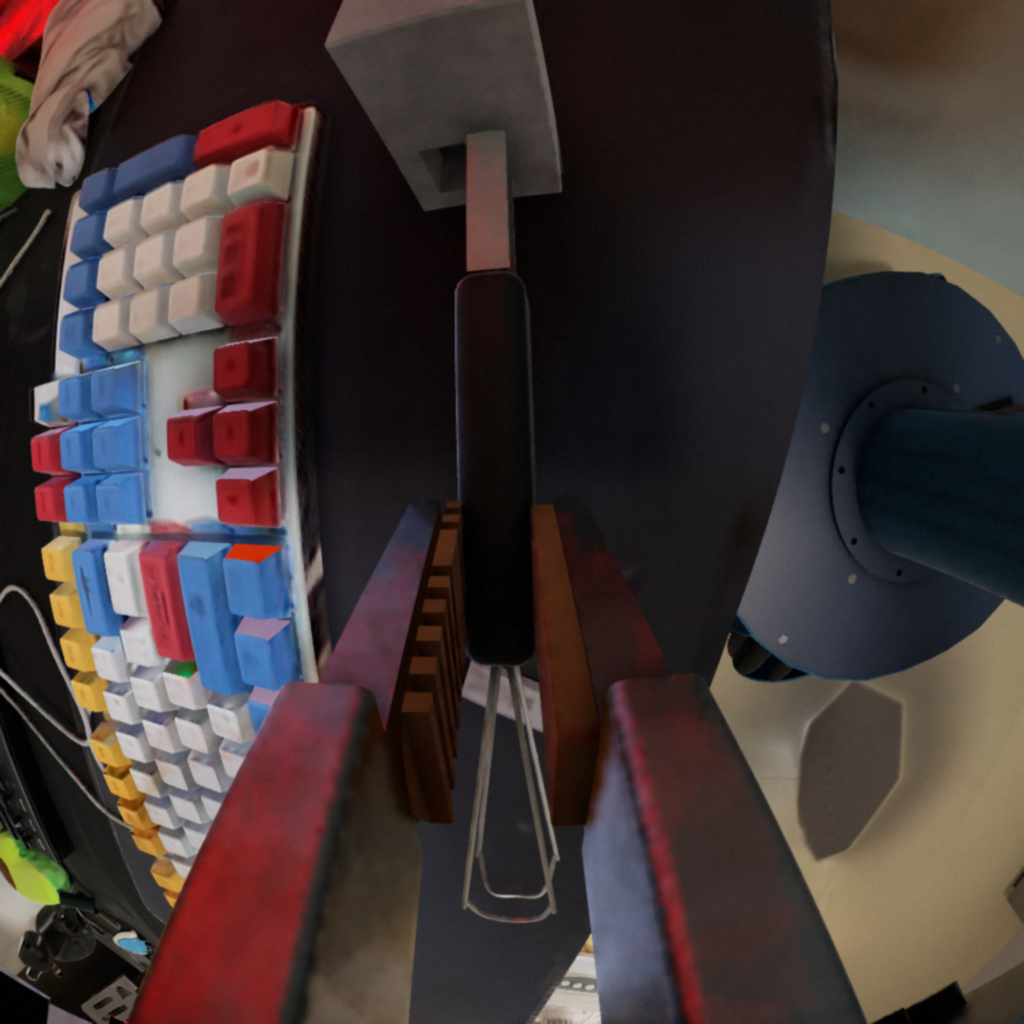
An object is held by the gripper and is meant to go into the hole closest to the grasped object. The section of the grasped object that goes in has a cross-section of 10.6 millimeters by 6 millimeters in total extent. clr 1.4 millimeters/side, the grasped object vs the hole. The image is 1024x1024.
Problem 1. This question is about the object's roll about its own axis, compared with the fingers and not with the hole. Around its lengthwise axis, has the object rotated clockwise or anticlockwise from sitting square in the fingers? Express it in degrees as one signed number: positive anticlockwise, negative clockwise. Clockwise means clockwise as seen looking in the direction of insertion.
6.7
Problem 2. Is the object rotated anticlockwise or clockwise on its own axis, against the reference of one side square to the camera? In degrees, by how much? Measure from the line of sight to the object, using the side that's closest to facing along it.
anticlockwise, 7.6 deg
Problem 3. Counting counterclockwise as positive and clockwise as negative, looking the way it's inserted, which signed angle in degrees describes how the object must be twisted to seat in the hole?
4.2°
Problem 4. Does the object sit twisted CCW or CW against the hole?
It sits twisted 4.2° CW.
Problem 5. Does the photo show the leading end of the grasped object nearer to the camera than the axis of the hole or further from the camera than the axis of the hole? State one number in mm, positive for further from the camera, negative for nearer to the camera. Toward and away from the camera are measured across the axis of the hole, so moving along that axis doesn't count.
-12.6
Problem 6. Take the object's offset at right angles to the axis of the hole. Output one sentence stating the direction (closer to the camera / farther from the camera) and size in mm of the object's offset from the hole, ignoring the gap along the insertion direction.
The object is 12.6 mm closer to the camera.
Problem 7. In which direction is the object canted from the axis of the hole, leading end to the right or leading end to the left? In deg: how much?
left, 1.5 deg
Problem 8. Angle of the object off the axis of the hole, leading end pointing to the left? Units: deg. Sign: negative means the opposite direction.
1.5
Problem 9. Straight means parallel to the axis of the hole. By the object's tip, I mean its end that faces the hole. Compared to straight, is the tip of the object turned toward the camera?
Yes
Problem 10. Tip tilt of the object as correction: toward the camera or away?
As correction, the tip should be tilted 6.3° away from the camera.
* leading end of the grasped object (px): x=490, y=149
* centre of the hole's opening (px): x=451, y=169
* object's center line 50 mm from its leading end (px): x=497, y=438
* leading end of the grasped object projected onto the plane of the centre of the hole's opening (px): x=490, y=124
